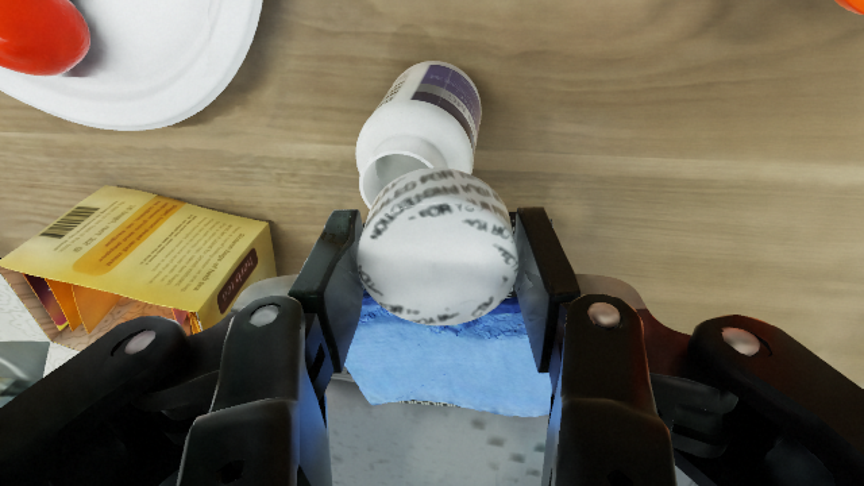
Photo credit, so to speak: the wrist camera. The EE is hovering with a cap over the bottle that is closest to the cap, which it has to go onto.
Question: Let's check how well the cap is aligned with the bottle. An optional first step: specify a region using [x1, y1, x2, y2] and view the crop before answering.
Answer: [330, 0, 650, 320]
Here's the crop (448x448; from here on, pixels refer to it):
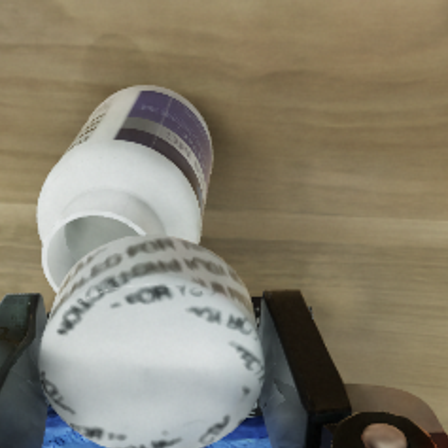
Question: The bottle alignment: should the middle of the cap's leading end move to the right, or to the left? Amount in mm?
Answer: 14.7 mm left
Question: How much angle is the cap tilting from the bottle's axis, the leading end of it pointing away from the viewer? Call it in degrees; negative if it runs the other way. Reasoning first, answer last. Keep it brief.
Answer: Leading end at (154,321)
10 mm back along its center line: (153,354)
If it were straight, that would be at (146,354)
The difference has a component of 2.5 px toward the viewer
At about 4.31 px/mm, that's 2.5 / 4.31 = 0.6 mm
Its back end leans asin(0.6 / 10) = 3° that way, so its leading end points away from the viewer
Final answer: 3
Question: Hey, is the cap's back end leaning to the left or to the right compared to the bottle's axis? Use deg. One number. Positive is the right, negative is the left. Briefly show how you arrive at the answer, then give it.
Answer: Leading end at (154,321)
10 mm back along its center line: (153,354)
If it were straight, that would be at (146,354)
The difference has a component of 6.9 px to the right
At about 5.6 px/mm, that's 6.9 / 5.6 = 1.2 mm
Its back end leans asin(1.2 / 10) = 7° that way, so its leading end points to the left
Final answer: 7
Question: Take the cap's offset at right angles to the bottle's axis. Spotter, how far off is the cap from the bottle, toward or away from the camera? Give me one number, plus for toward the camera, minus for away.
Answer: +14.5 mm
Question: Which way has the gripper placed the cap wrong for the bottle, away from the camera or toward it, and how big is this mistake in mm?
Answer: Toward the camera, 14.5 mm.
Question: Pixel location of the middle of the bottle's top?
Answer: (101,267)
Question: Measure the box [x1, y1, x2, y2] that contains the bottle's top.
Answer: [41, 210, 162, 317]
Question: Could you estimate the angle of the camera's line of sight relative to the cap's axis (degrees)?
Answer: 35
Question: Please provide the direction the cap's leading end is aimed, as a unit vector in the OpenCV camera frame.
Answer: [0.02, -0.60, 0.80]
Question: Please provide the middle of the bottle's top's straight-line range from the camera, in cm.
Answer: 14.7 cm
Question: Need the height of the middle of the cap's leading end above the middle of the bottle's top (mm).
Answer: 33.5
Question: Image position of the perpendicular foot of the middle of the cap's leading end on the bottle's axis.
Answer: (66,351)
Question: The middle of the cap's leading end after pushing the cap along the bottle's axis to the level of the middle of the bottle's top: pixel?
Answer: (174,238)
